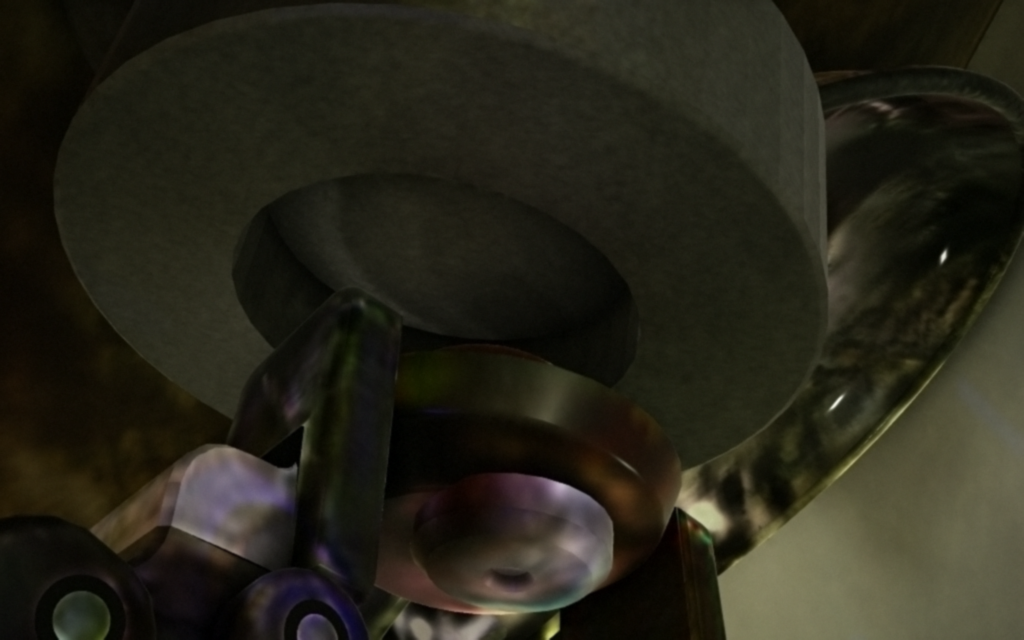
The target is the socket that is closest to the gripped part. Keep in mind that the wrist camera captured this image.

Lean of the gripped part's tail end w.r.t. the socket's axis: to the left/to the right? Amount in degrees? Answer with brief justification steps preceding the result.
Leading end at (489, 397)
20 mm back along its center line: (471, 538)
If it were straight, that would be at (462, 541)
The difference has a component of 8.4 px to the right
At about 8.61 px/mm, that's 8.4 / 8.61 = 1.0 mm
Its tail end leans asin(1.0 / 20) = 3° that way, so its leading end points to the left
=> 3° right
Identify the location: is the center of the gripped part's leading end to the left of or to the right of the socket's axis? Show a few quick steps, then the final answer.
Leading end at (489, 397), socket at (434, 316)
Gap along the axis ≈ 7.7 mm
Pushed straight in, it lands at (498, 347)
Its miss has a component of 68.7 px to the right
Scale that way ≈ 7.75 px/mm
Offset = 68.7 / 7.75 = 8.9 mm
=> right
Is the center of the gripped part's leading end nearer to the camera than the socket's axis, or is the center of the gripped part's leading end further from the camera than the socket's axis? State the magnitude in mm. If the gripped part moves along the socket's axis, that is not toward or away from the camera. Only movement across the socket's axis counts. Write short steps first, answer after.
Leading end at (489, 397), socket at (434, 316)
Gap along the axis ≈ 7.7 mm
Pushed straight in, it lands at (498, 347)
Its miss has a component of 17.4 px further from the camera
Scale that way ≈ 4.39 px/mm
Offset = 17.4 / 4.39 = 4.0 mm
=> 4.0 mm further
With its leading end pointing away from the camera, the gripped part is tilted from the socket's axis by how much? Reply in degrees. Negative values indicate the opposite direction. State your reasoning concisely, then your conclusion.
Leading end at (489, 397)
20 mm back along its center line: (471, 538)
If it were straight, that would be at (462, 541)
The difference has a component of 4.8 px nearer to the camera
At about 3.64 px/mm, that's 4.8 / 3.64 = 1.3 mm
Its tail end leans asin(1.3 / 20) = 4° that way, so its leading end points further from the camera
=> 4
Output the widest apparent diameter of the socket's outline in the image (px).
415
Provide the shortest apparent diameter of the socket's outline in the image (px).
238
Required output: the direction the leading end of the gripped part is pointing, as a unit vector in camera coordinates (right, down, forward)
[0.09, -0.77, 0.63]
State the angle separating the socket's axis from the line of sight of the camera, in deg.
55
